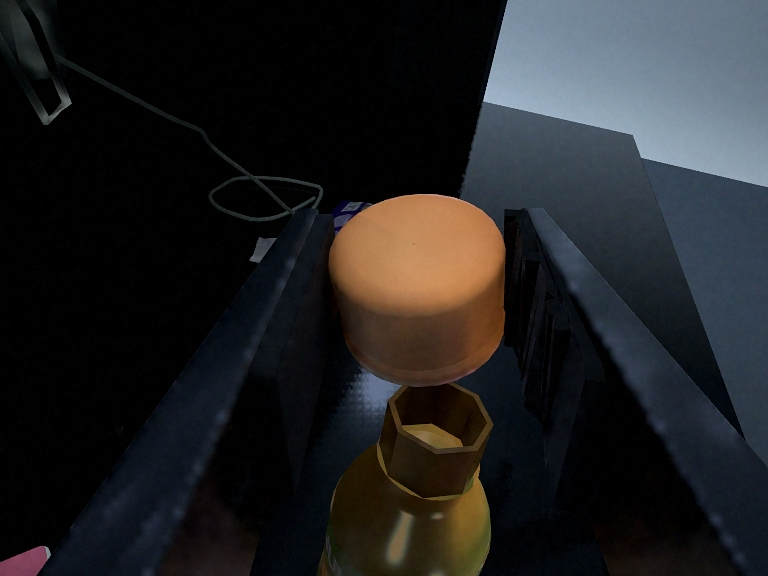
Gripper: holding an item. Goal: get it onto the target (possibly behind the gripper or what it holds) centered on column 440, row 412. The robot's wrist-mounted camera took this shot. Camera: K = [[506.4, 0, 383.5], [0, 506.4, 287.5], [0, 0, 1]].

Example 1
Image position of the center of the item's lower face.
(422, 318)

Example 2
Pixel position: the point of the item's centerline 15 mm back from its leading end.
(416, 262)

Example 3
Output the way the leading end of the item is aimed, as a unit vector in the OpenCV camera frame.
[0.13, 0.69, 0.72]

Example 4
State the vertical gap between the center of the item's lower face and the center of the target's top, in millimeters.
31.4 mm

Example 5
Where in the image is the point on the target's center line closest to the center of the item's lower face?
(472, 303)

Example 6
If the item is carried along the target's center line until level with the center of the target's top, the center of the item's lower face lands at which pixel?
(396, 431)

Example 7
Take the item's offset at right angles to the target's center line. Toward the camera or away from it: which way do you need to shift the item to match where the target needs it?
Away

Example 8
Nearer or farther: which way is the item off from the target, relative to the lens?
Nearer

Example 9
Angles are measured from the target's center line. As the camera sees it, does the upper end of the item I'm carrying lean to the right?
No

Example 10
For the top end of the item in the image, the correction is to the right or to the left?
right

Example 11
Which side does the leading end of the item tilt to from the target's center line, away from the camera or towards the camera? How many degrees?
Away, 19°

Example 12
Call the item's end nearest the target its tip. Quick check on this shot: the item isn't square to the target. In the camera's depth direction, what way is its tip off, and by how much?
Away from the camera, 19°
